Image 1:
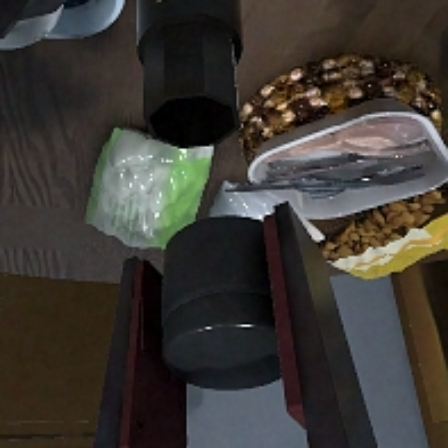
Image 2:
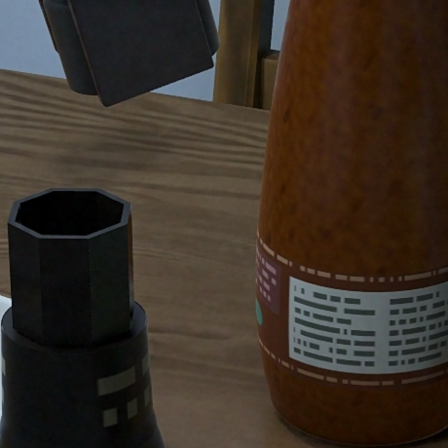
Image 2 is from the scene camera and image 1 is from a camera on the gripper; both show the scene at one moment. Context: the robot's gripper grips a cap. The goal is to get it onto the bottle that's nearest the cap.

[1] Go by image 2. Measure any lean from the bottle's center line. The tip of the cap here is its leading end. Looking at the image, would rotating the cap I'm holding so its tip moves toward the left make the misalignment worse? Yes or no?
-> No

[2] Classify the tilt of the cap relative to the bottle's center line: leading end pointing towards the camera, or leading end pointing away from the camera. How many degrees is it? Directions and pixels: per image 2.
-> 3 degrees towards

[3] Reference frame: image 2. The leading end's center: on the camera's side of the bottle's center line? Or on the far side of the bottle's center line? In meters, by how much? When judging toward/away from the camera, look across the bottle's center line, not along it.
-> 0.003 m to the far side

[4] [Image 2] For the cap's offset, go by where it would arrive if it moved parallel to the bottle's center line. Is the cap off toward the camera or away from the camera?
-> away from the camera
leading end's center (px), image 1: [226, 256]
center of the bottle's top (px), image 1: [192, 122]
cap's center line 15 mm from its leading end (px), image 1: [230, 311]
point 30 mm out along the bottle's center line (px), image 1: [196, 231]
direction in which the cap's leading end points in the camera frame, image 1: [-0.02, -0.67, 0.74]
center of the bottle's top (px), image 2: [70, 212]
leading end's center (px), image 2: [144, 61]
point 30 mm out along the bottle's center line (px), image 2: [65, 73]
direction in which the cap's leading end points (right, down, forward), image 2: [0.26, 0.88, 0.40]
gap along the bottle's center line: 0.031 m
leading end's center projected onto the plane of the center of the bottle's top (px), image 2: [147, 203]
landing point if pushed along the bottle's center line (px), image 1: [219, 150]

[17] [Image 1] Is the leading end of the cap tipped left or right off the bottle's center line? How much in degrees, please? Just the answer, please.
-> 0 degrees
